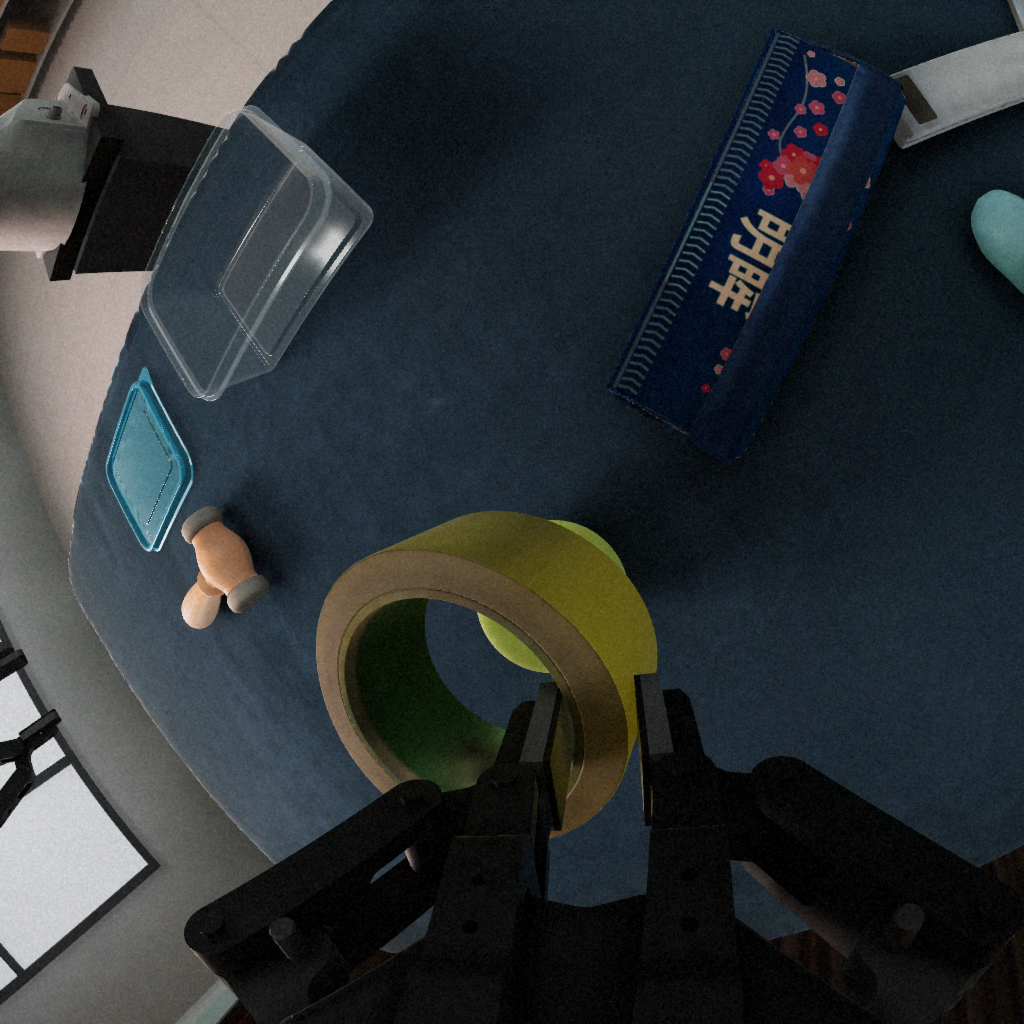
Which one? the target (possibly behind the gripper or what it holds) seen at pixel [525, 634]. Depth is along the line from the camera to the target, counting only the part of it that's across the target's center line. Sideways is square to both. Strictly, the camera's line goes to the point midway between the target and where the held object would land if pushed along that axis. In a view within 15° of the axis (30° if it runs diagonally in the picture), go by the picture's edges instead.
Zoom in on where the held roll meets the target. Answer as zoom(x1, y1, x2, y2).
zoom(340, 410, 730, 800)
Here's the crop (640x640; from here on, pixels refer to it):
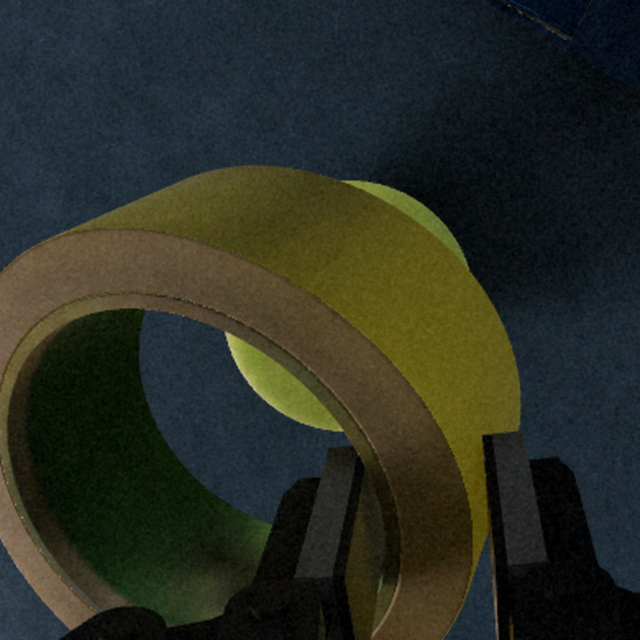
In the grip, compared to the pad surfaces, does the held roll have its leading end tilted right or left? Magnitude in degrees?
Right, 13.1°
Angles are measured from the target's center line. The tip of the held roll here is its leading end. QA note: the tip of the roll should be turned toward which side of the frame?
Left
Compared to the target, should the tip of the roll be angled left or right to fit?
Left.
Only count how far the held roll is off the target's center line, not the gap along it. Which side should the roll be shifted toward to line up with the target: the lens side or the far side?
the lens side
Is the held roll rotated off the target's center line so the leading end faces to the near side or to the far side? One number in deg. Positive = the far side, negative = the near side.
4.7
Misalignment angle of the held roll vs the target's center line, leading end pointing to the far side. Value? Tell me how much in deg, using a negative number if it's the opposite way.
4.7
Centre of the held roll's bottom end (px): (285, 393)
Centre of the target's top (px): (305, 367)
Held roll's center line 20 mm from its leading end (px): (247, 435)
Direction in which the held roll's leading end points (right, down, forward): [0.39, -0.20, 0.90]
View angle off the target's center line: 37.6°
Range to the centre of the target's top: 19.4 cm
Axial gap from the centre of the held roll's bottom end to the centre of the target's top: 7.6 mm
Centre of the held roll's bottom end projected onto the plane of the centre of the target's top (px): (297, 376)
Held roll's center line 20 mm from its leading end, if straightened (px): (248, 443)
